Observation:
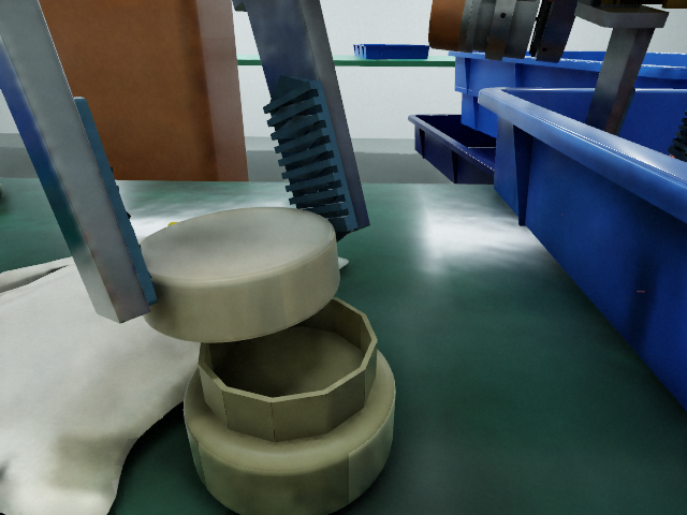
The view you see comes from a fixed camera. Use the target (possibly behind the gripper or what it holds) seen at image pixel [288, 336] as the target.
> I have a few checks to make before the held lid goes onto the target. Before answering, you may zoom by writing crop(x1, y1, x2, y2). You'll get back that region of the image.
crop(100, 135, 480, 515)
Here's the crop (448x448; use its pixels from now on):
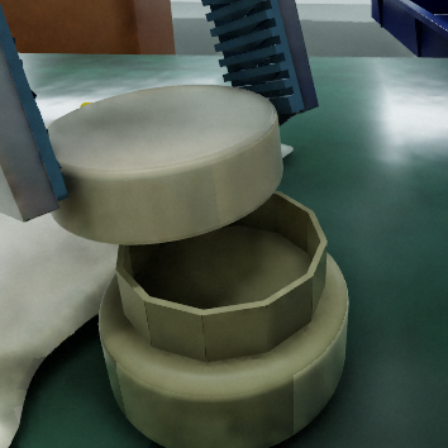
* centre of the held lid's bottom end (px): (171, 181)

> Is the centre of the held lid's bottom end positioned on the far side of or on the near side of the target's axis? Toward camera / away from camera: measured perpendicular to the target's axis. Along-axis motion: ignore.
far side
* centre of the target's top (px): (222, 237)
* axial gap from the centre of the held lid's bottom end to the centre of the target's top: 0.9 cm

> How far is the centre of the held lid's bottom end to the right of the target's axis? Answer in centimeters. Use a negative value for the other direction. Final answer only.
-1.0
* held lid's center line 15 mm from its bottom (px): (160, 121)
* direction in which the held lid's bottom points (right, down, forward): [0.06, 0.91, 0.41]

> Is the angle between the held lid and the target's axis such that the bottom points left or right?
right

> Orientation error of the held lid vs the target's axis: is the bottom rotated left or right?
right
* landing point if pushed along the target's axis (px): (174, 212)
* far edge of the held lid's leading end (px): (171, 138)
